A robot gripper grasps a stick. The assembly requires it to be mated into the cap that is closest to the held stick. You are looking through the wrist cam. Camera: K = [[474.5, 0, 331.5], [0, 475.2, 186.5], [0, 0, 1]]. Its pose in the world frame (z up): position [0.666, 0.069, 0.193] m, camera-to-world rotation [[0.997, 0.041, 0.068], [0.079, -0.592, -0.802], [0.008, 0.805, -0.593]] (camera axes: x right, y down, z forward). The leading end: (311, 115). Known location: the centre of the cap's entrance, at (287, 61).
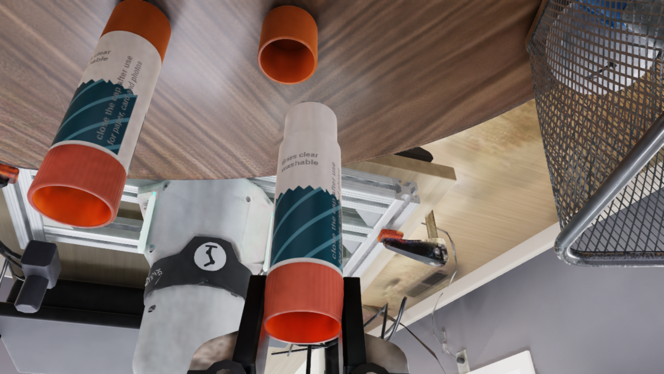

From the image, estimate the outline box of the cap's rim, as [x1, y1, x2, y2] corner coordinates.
[260, 38, 314, 82]
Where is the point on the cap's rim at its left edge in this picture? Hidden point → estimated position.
(259, 59)
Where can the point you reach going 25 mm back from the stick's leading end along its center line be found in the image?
(309, 155)
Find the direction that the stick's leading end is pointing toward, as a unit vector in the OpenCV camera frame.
[0.00, -0.77, 0.64]
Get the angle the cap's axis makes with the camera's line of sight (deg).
39
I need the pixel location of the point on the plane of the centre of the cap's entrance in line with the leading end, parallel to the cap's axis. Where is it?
(311, 97)
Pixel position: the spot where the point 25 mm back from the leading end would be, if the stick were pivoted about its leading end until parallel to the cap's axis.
(310, 157)
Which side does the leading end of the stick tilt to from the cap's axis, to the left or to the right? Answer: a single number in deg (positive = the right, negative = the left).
1
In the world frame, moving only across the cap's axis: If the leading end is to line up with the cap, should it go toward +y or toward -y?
+y
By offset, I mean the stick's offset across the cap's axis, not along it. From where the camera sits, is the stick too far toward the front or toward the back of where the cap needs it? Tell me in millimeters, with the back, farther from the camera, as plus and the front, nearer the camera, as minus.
+19.8 mm
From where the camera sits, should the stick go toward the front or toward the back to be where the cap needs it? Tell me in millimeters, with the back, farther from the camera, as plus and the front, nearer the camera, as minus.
-19.8 mm
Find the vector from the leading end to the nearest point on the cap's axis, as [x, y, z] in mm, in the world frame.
[-11.6, 20.0, 0.0]
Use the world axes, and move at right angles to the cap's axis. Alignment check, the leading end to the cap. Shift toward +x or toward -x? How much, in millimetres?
11.6 mm -x
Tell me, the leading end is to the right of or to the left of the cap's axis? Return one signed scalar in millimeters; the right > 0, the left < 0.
11.8
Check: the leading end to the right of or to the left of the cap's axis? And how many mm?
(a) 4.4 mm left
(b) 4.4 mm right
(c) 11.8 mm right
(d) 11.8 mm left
c
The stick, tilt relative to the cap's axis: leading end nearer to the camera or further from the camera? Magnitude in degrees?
4 degrees further
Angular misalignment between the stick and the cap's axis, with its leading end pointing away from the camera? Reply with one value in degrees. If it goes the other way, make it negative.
4
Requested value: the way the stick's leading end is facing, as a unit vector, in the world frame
[0.01, -0.06, -1.00]
